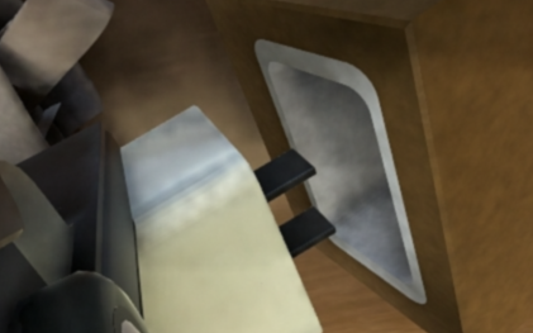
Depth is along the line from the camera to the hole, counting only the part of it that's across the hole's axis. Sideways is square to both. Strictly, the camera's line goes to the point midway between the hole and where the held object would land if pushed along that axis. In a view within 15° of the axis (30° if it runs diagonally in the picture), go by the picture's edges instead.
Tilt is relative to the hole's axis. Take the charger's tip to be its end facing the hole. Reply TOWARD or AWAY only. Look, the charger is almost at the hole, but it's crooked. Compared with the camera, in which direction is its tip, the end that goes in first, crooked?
TOWARD

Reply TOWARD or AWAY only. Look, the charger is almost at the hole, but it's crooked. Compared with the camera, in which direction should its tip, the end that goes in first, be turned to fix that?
AWAY

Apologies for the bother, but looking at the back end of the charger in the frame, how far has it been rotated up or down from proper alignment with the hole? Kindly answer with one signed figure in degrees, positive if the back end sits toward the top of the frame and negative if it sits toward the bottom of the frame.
+6°

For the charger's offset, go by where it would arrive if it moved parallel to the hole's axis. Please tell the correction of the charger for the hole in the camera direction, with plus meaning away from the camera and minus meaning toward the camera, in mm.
+2.3 mm

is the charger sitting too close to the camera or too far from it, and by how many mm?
too close to the camera, 2.3 mm

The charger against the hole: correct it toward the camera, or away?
away
